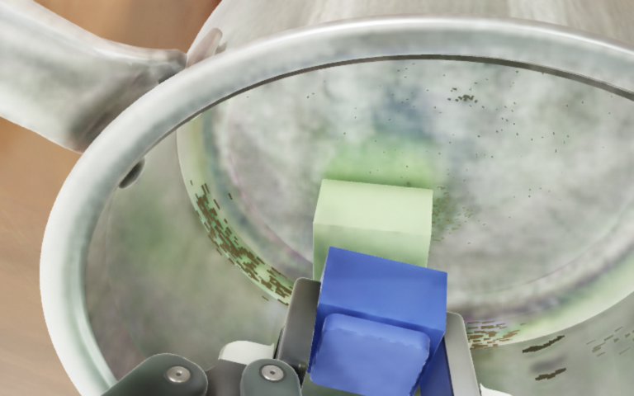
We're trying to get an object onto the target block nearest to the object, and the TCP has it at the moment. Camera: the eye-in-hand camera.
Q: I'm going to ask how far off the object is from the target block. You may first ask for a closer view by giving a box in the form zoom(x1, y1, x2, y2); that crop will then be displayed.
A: zoom(250, 160, 480, 390)
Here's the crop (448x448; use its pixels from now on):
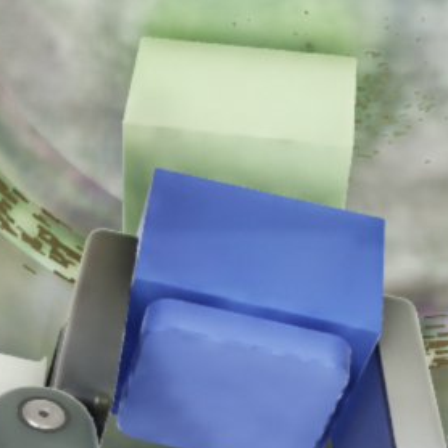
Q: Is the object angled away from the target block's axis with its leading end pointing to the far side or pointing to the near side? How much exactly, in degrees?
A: near side, 4°
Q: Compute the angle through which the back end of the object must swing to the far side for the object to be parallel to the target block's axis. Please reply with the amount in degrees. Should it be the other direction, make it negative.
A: -4
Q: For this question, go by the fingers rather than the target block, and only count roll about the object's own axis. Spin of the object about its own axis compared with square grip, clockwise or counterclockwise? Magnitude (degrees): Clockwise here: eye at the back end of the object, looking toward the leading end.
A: counterclockwise, 1°
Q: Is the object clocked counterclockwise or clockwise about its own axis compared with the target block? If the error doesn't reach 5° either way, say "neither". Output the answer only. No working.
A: clockwise
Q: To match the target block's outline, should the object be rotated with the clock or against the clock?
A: against
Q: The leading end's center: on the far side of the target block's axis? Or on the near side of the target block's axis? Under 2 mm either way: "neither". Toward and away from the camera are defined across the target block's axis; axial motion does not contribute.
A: far side
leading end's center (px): (245, 262)
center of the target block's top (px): (231, 215)
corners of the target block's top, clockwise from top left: (121, 121), (355, 144), (331, 301), (120, 278)
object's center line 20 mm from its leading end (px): (230, 381)
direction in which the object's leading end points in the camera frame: [0.15, -0.69, 0.71]
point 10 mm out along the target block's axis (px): (224, 266)
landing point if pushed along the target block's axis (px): (248, 229)
